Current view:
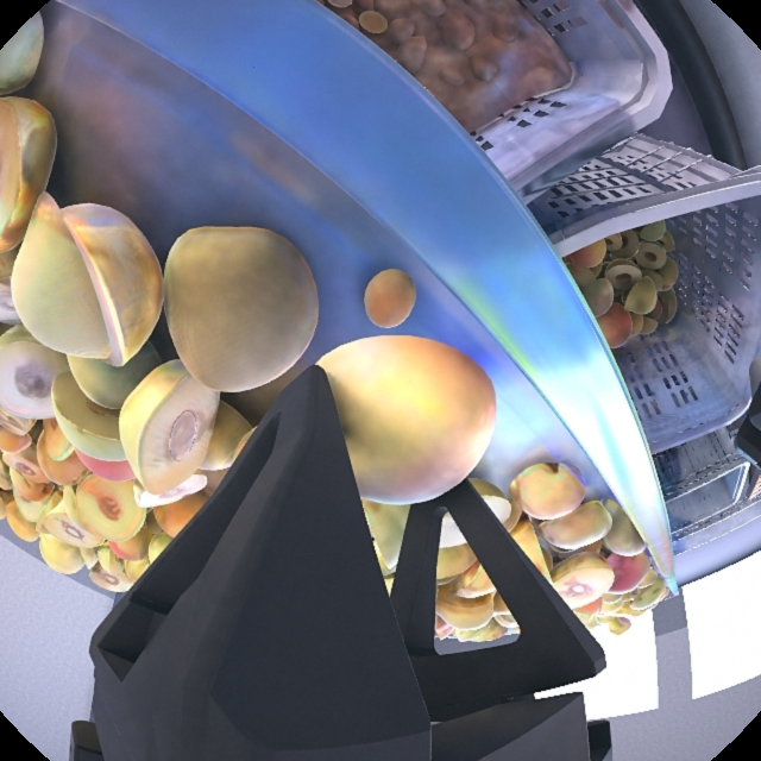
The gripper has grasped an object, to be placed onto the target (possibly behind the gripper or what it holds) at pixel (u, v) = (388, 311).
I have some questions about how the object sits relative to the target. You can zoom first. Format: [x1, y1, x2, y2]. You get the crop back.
[230, 210, 540, 520]
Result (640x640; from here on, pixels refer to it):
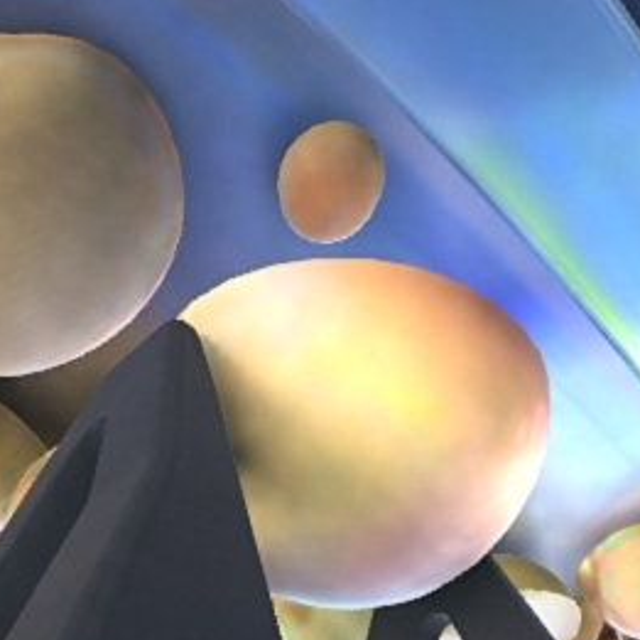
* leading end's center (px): (346, 417)
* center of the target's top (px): (327, 208)
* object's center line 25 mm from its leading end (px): (342, 581)
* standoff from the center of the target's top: 34.1 mm
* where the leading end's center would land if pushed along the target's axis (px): (356, 260)
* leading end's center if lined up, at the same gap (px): (309, 363)
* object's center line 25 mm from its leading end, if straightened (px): (334, 582)

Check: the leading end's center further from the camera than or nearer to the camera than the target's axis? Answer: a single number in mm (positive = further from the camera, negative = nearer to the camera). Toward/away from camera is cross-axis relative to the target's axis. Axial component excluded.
10.3

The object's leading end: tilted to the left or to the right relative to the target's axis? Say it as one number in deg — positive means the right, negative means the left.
-2

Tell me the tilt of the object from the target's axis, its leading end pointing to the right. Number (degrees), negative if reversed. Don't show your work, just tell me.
-2
